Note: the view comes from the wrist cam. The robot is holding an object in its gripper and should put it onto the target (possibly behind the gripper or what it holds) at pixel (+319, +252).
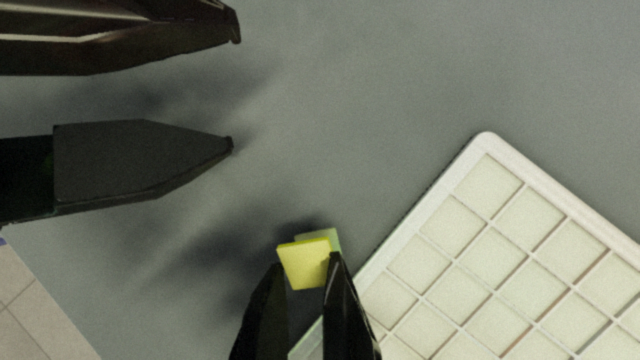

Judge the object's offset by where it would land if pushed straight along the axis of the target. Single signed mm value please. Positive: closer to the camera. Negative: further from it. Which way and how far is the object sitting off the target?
5.9
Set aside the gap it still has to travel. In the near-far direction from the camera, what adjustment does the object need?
Move it farther from the camera.
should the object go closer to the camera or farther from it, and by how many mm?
farther from the camera, 5.9 mm
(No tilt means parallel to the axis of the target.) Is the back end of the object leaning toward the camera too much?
No
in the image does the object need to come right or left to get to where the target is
right
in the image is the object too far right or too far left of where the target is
too far left
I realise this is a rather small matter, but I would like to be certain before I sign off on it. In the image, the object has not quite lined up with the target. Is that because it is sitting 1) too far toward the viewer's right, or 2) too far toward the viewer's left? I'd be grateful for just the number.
2
